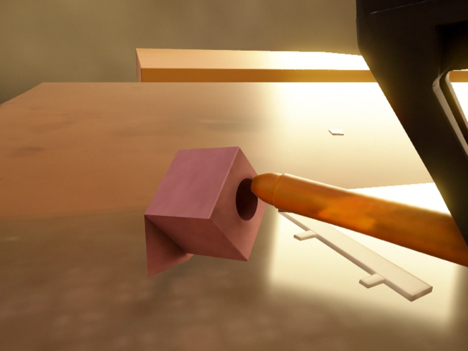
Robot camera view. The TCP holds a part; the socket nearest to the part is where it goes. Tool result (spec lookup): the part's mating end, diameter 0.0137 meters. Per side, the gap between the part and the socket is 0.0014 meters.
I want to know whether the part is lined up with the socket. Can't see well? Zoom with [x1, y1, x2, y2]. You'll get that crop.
[220, 100, 400, 280]
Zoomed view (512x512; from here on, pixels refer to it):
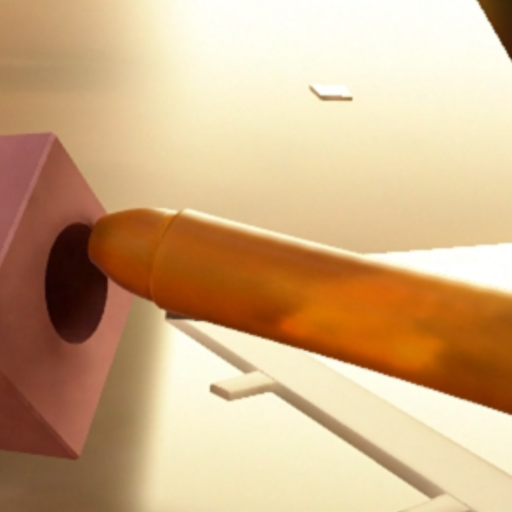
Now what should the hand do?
Swing the part's back end 14 deg up in the image and 5 deg toward the camera, pivoting on its leading end. Move the part 6.2 mm down in the image and 2.8 mm toward the camera. Then guide it straight in.
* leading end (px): [98, 238]
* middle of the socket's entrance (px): [77, 283]
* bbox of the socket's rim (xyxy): [44, 222, 108, 343]
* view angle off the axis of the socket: 59 deg
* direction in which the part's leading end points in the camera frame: [-0.85, -0.23, 0.47]
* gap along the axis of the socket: 1.5 mm
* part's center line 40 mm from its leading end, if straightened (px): [394, 239]
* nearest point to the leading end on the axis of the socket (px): [87, 283]
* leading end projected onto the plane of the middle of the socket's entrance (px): [89, 238]
